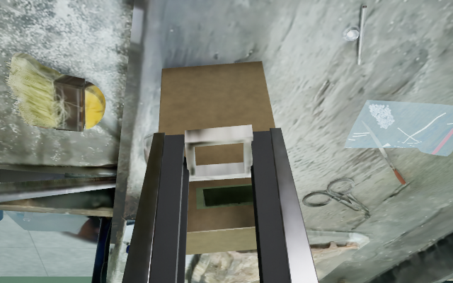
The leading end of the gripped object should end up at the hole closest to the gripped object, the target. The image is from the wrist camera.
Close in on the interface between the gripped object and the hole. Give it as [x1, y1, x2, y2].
[110, 90, 290, 270]
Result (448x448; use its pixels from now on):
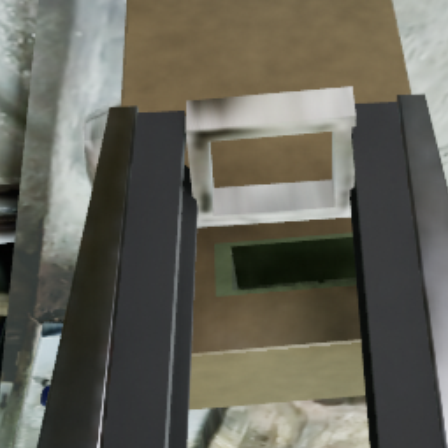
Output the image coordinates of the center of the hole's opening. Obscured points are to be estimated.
(312, 261)
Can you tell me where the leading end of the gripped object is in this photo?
(273, 208)
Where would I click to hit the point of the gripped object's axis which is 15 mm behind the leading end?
(267, 158)
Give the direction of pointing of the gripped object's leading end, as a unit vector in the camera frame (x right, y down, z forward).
[0.05, 0.62, 0.78]
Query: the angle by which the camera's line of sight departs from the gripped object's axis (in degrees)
34
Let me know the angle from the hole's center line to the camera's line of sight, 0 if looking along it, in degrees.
30
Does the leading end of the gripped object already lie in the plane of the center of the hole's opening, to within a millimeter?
no
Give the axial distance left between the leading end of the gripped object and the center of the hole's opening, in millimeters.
20.9
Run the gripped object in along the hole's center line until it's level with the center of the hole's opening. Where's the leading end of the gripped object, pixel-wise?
(279, 266)
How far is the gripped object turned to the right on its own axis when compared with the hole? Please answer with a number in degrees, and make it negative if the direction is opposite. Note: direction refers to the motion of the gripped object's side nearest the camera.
-1
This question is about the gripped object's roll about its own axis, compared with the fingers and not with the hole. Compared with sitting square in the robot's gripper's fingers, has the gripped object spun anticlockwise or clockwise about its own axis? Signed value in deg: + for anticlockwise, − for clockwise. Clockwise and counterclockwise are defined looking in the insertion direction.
+1
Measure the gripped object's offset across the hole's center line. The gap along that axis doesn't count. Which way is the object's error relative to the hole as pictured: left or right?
Left
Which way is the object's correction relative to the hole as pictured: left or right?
Right
